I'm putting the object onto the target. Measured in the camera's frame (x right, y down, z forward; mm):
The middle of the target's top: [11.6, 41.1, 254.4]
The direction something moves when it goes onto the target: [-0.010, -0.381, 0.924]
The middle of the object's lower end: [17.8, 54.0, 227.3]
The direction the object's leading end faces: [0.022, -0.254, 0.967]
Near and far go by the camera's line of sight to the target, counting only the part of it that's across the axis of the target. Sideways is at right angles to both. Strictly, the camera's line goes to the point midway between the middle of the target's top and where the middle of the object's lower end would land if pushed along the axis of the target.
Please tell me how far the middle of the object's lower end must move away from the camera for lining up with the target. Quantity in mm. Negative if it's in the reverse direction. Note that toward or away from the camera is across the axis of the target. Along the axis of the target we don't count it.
-2.3

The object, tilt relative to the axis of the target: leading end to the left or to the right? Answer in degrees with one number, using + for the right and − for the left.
+0.9

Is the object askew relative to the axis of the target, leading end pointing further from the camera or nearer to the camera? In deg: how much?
further, 7.9°

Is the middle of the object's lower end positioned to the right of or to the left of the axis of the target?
right
